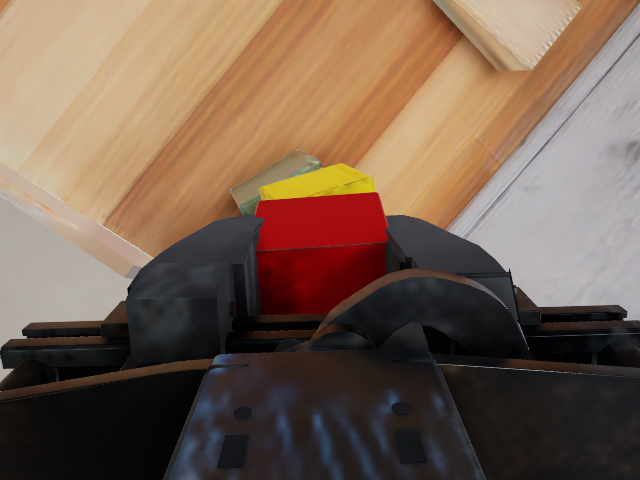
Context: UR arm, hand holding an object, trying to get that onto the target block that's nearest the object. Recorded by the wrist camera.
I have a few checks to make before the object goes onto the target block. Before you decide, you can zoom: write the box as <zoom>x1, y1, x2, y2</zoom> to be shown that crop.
<zoom>120, 130, 440, 450</zoom>
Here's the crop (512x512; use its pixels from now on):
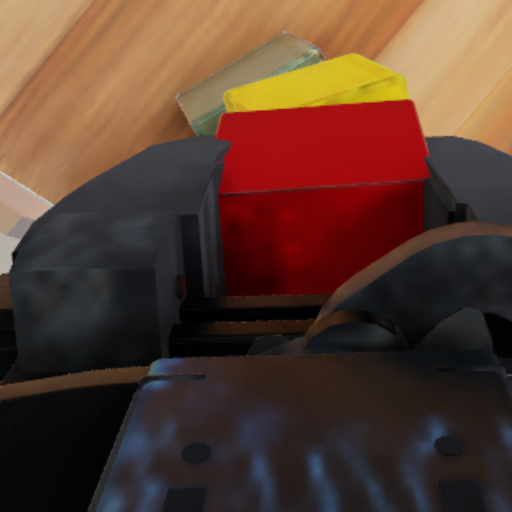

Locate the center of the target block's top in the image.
[348, 175]

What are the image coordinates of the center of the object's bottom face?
[323, 187]

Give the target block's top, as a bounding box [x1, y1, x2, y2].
[249, 73, 439, 274]

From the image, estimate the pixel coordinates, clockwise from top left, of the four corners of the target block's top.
[249, 121], [408, 73], [439, 224], [291, 274]

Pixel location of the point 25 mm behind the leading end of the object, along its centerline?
[325, 269]

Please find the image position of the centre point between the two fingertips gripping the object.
[324, 219]

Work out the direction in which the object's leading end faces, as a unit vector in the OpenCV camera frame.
[0.00, -0.42, 0.91]

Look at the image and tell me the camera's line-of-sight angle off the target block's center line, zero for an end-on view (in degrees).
24°

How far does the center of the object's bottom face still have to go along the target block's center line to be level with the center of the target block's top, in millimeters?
13 mm

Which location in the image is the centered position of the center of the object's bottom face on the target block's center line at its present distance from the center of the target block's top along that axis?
[373, 197]

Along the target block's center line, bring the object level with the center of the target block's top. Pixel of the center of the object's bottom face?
[302, 166]

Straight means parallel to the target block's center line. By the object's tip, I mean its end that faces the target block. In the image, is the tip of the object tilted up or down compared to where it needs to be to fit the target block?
up

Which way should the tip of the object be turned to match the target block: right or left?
Left

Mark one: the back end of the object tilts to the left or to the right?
left

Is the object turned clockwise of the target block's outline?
Yes.

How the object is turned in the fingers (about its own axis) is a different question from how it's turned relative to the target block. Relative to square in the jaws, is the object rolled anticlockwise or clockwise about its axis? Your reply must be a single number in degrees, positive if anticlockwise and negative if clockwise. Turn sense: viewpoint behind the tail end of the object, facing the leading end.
+3

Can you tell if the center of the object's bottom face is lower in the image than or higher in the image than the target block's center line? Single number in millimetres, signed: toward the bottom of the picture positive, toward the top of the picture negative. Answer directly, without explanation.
-2

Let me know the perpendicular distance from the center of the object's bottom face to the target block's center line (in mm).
9 mm
